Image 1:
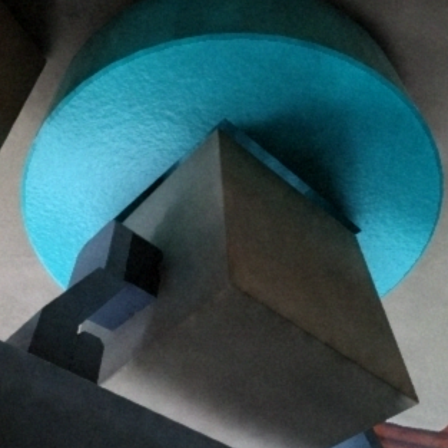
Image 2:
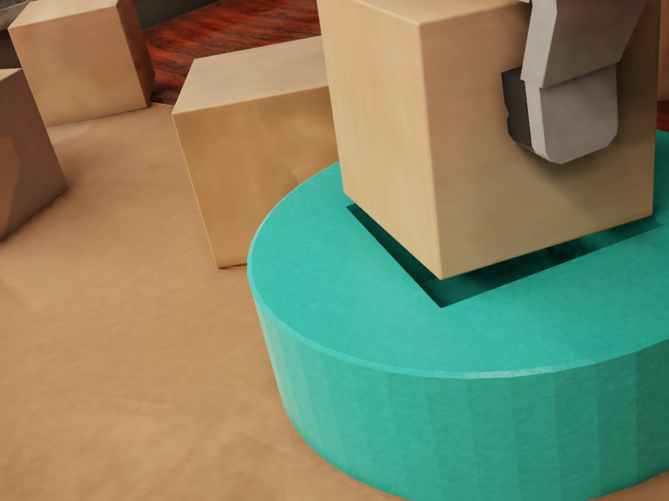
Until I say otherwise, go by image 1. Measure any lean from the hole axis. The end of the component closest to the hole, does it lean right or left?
It leans left.
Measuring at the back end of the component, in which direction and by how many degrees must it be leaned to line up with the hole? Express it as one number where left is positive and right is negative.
+2°
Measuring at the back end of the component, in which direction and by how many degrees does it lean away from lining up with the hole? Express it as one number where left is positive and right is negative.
-2°
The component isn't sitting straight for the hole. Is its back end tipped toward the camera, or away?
Toward
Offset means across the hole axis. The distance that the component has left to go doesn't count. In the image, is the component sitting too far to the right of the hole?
No
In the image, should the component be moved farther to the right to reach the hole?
Yes
